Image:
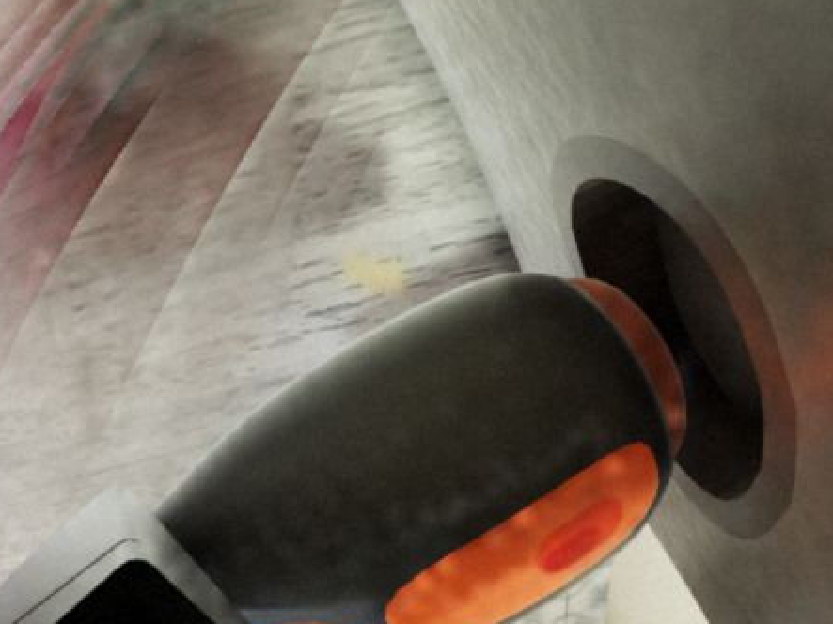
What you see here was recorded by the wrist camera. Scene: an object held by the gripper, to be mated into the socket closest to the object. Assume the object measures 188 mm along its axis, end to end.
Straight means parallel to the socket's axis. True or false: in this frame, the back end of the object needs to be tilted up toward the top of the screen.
True

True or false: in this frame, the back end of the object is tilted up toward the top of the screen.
False

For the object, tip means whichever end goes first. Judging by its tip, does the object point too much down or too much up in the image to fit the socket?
up
